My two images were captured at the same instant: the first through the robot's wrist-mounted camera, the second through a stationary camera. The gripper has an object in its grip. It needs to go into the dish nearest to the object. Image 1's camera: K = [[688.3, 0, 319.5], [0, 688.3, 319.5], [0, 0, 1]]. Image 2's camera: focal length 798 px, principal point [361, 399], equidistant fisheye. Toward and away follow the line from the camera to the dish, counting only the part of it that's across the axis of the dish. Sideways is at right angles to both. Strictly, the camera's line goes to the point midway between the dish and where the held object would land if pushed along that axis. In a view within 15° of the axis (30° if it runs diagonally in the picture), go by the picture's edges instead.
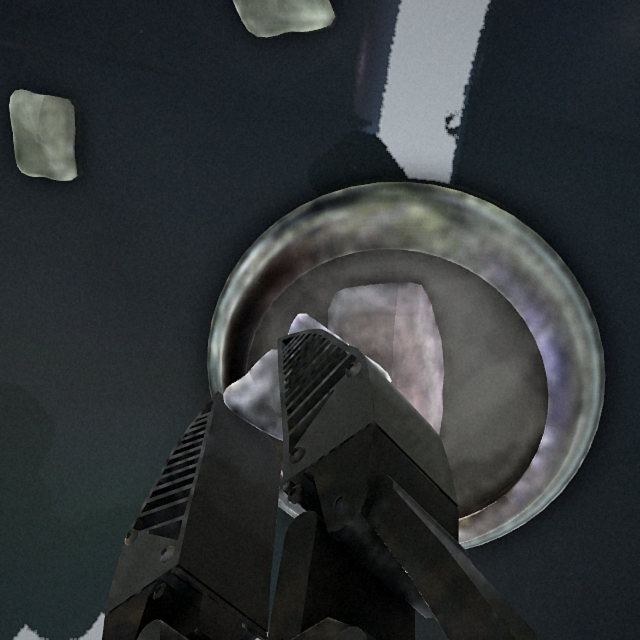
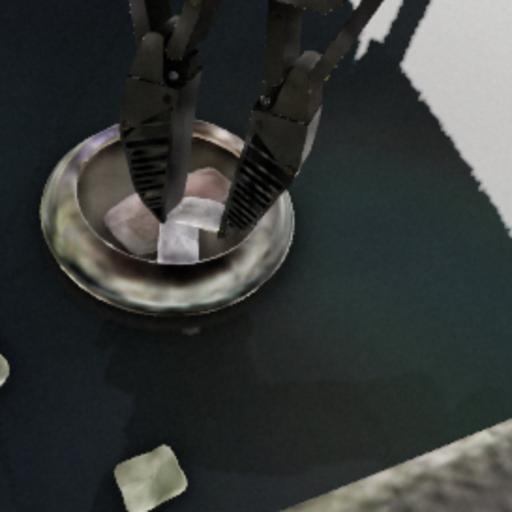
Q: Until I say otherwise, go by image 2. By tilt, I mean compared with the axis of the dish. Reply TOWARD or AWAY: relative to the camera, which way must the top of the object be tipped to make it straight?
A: TOWARD

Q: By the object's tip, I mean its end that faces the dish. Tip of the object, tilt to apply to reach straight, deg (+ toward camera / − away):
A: -26°

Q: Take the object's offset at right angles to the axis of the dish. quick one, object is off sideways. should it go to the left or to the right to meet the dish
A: to the left

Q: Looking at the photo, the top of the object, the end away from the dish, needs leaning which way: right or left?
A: left

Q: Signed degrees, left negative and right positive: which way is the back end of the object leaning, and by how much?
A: +3°

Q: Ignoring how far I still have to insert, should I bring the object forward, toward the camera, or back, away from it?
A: I should bring it back.

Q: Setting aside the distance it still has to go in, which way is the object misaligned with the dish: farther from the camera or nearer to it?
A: Nearer
